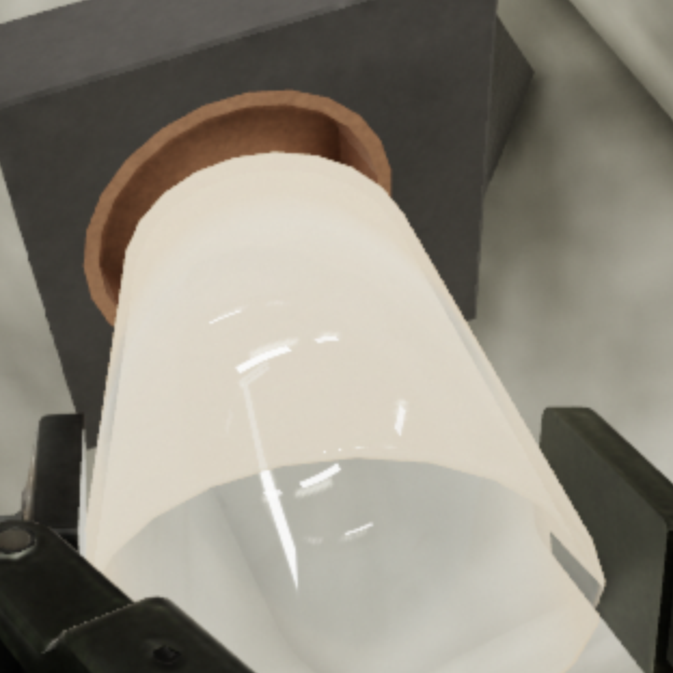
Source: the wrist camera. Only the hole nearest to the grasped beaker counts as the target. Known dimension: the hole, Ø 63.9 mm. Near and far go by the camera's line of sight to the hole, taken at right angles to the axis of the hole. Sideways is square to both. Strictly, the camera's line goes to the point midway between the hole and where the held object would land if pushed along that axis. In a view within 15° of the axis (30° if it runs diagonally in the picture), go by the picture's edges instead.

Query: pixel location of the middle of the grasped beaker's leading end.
[268, 276]
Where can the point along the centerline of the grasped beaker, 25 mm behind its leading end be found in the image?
[283, 360]
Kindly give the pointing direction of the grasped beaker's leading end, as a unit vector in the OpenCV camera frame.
[0.00, -0.56, 0.83]
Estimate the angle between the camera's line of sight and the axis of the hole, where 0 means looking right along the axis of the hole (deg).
44 deg
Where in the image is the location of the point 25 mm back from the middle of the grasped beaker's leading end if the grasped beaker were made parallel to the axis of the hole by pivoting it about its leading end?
[318, 360]
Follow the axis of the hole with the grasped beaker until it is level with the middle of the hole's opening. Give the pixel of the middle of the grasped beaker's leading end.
[242, 233]
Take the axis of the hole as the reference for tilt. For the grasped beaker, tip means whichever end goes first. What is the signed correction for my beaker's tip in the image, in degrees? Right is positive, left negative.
-13°
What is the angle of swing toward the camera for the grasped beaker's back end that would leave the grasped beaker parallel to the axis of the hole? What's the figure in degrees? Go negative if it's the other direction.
-9
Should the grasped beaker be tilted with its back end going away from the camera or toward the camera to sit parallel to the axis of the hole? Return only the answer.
Away
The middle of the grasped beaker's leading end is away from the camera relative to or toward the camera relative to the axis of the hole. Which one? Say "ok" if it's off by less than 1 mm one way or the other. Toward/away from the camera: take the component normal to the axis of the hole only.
ok
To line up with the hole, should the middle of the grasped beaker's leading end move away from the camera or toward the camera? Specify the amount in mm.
0.0 mm
